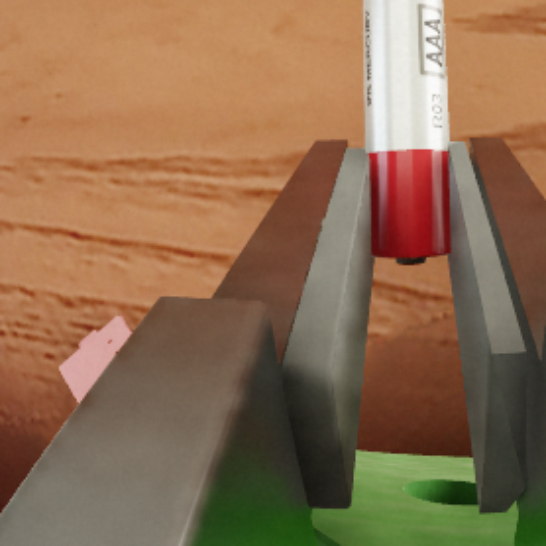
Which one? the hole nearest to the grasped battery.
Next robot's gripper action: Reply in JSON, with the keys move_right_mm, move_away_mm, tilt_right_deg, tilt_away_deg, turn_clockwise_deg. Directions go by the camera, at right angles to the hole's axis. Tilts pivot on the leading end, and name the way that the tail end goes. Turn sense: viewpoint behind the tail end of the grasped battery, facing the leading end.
{"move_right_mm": 7.9, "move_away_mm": 5.5, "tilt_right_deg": 6, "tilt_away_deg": 13, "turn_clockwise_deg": 0}
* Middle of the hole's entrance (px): (454, 491)
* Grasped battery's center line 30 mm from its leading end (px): (403, 22)
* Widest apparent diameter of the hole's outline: 104 px
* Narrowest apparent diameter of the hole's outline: 25 px
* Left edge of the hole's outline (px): (402, 487)
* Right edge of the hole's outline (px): (506, 494)
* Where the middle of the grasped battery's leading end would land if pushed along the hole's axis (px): (388, 497)
